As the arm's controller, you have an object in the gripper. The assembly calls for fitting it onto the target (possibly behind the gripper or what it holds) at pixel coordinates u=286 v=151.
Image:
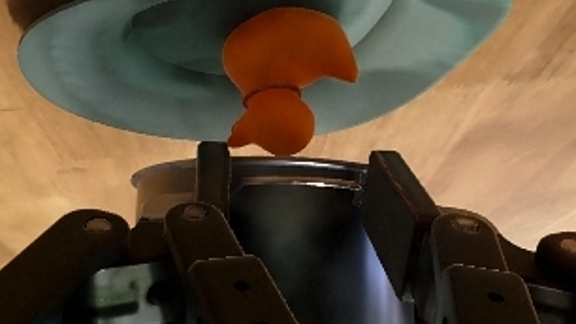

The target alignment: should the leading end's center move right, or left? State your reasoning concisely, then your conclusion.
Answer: Leading end at [270, 184], target at [286, 151]
Gap along the axis ≈ 12.4 mm
Pushed straight on, it lands at [265, 151]
Its miss has a component of 21.2 px left
Scale that way ≈ 2.84 px/mm
Offset = 21.2 / 2.84 = 7.5 mm
Answer: right
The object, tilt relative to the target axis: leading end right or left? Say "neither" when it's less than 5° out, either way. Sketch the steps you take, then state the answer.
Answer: Leading end at [270, 184]
20 mm back along its center line: [269, 243]
If it were straight, that would be at [278, 241]
The difference has a component of 9.3 px left
At about 3.01 px/mm, that's 9.3 / 3.01 = 3.1 mm
Its tail end leans asin(3.1 / 20) = 9° that way, so its leading end points right
Answer: right
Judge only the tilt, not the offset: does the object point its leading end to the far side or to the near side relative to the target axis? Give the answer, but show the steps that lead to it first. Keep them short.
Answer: If it were straight, the object would be seen about 70° from end-on
It's seen about 80° from end-on
Its tail end leans 80 - 70 = 10° to the far side, so its leading end points to the near side
Answer: near side
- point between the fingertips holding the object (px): [294, 177]
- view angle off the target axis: 68°
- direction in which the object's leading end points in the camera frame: [0.04, -0.96, 0.27]
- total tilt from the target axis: 13°
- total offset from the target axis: 7.8 mm
